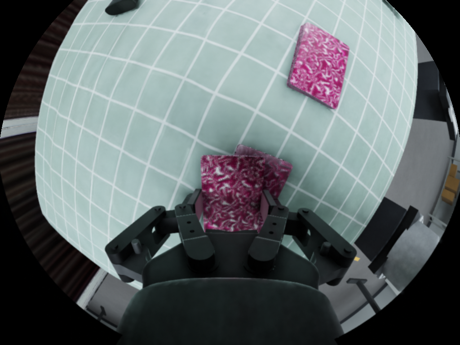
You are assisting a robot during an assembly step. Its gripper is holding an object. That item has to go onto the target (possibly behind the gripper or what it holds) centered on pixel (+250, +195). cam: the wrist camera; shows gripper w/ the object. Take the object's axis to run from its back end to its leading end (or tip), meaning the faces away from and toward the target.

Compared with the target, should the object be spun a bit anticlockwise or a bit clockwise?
clockwise
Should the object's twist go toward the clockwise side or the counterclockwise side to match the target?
clockwise
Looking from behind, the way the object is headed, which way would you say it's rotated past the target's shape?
Counterclockwise.
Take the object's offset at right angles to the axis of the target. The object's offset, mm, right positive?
-19.4 mm
